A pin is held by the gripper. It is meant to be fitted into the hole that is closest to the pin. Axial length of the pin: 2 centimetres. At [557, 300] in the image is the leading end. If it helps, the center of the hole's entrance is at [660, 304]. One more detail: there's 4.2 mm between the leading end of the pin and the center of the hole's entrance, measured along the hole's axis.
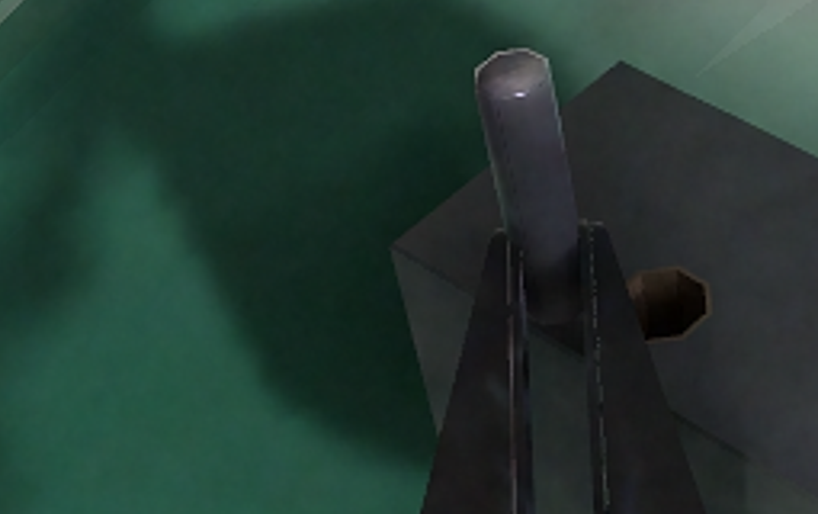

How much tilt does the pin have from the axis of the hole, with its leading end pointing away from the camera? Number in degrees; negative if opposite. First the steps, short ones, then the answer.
If it were straight, the pin would be seen about 45° from end-on
It's seen about 45° from end-on
Its tail end leans 45 - 45 = 0°
Answer: 0
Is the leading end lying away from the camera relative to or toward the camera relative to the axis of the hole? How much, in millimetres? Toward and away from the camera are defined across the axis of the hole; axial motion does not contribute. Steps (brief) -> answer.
Leading end at [557, 300], hole at [660, 304]
Gap along the axis ≈ 4.2 mm
Pushed straight in, it lands at [566, 345]
Its miss has a component of 23.0 px toward the camera
Scale that way ≈ 10.75 px/mm
Offset = 23.0 / 10.75 = 2.1 mm
Answer: toward, 2.1 mm
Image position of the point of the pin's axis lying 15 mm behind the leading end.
[522, 131]
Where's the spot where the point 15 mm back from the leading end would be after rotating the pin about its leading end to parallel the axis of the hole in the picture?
[523, 130]
